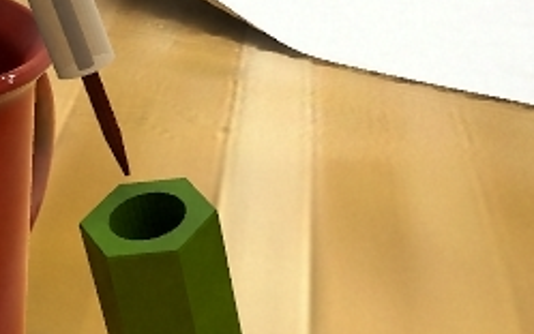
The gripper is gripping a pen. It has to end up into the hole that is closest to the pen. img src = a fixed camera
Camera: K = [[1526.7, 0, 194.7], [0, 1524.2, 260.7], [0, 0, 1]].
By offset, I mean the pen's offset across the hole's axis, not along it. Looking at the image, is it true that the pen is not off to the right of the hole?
Yes
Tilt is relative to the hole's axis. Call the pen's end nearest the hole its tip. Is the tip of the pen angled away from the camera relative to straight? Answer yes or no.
no
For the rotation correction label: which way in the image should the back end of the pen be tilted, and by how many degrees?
Right, 7.2°
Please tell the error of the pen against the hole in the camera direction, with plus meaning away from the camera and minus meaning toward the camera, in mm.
+6.1 mm
